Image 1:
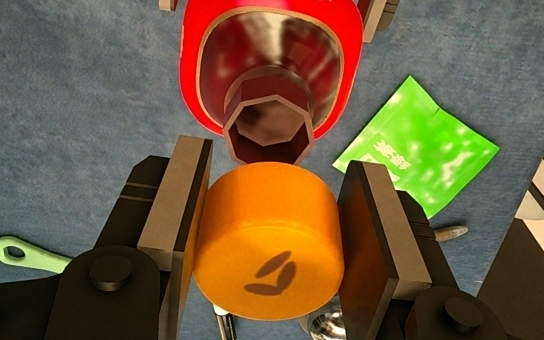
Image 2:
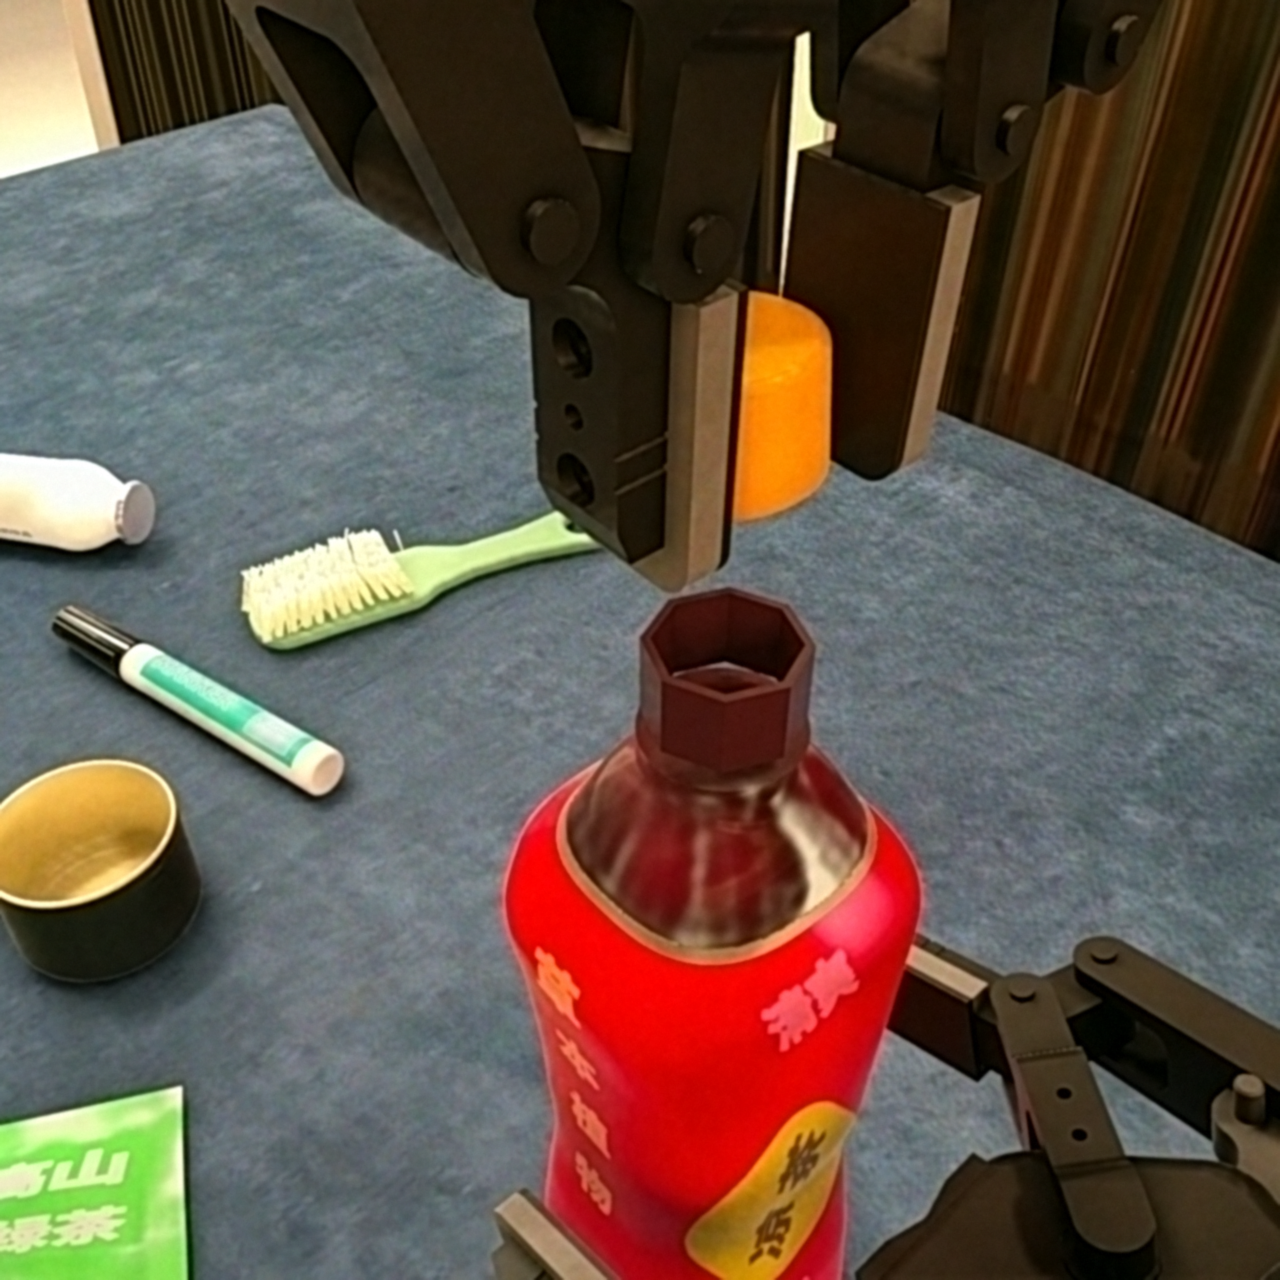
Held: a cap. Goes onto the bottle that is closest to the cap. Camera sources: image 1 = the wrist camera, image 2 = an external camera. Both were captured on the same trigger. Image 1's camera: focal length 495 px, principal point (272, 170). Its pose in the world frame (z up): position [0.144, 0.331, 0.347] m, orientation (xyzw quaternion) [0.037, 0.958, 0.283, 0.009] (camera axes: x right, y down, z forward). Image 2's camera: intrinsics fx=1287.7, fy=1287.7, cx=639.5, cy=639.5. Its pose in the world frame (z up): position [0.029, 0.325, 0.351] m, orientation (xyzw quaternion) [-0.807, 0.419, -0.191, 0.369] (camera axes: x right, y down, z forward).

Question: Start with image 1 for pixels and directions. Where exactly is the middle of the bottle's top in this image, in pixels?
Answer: (269, 137)
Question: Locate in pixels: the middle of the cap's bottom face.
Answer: (269, 215)
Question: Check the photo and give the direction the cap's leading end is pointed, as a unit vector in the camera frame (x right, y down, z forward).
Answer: [0.01, -0.61, 0.79]
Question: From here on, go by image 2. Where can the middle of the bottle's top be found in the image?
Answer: (727, 641)
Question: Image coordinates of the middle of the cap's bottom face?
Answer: (711, 462)
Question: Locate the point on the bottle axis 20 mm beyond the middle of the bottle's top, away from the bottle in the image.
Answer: (733, 527)
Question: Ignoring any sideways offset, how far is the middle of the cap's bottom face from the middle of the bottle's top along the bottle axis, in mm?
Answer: 28.5 mm
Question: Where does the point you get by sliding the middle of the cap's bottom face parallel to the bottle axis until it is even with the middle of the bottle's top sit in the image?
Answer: (704, 630)
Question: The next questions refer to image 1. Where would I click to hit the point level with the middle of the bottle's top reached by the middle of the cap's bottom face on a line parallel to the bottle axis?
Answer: (269, 150)
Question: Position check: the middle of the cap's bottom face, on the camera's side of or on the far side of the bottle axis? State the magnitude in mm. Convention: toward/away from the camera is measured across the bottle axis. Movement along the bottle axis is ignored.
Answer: Far side, 4.0 mm
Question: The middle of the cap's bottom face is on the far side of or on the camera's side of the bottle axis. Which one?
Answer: Far side
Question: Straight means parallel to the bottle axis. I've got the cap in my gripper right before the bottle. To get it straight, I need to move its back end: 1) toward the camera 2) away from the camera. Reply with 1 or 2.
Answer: 1
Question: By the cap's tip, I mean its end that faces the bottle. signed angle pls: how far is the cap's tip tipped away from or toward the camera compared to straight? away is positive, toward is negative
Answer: -5°
